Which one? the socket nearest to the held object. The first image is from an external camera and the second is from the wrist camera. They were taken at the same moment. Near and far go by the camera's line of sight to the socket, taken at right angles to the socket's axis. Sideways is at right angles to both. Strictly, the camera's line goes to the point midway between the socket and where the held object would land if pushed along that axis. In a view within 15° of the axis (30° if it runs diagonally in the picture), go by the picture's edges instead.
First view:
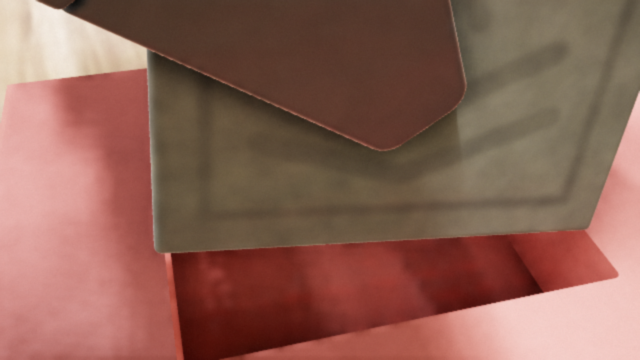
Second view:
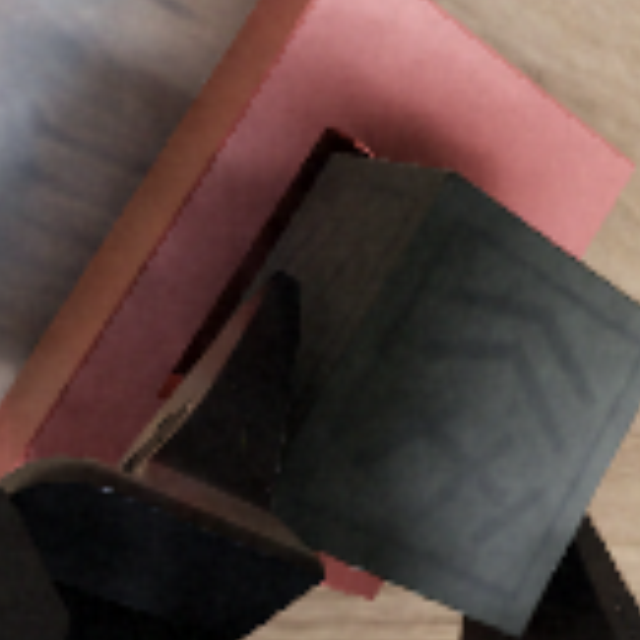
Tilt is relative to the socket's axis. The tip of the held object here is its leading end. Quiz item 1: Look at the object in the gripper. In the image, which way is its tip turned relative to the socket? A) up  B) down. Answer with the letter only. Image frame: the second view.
B
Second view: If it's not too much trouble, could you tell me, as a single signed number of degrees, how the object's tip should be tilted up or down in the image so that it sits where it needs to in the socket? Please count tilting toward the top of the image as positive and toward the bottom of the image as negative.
+5.1°
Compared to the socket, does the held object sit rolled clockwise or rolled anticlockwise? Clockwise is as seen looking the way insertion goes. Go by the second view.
Clockwise
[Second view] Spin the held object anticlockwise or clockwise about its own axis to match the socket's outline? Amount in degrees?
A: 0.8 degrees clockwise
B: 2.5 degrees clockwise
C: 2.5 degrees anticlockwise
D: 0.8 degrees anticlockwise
C
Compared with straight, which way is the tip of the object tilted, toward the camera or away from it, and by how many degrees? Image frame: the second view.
Away from the camera, 8.6°
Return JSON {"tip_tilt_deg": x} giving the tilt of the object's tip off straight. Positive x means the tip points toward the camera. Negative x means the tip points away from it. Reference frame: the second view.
{"tip_tilt_deg": -8.6}
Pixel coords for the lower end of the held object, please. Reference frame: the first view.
(339, 141)
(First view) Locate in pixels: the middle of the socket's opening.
(352, 181)
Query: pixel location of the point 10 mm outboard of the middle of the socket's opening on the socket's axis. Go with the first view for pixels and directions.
(354, 130)
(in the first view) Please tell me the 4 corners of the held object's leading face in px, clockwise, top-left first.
(150, 73), (445, 74), (590, 232), (154, 257)
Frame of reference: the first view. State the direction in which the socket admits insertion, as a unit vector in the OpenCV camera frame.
[-0.01, 0.77, 0.64]
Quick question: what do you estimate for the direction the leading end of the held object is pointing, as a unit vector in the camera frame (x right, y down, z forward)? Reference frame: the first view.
[-0.10, 0.85, 0.52]
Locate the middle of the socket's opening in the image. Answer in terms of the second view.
(357, 317)
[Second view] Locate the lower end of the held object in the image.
(364, 339)
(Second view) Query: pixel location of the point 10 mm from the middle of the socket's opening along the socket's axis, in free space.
(377, 335)
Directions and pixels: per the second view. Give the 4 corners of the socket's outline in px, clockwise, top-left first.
(328, 123), (526, 250), (383, 485), (155, 397)
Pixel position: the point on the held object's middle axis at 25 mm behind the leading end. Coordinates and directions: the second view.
(415, 370)
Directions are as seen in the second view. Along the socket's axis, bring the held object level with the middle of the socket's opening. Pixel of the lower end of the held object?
(349, 324)
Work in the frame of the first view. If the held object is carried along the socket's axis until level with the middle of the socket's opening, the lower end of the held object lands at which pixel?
(337, 180)
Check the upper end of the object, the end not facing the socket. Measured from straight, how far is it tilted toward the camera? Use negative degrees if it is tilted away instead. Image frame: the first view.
-9.0°
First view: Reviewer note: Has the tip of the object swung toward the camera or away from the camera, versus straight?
The tip has swung 9.0° toward the camera.
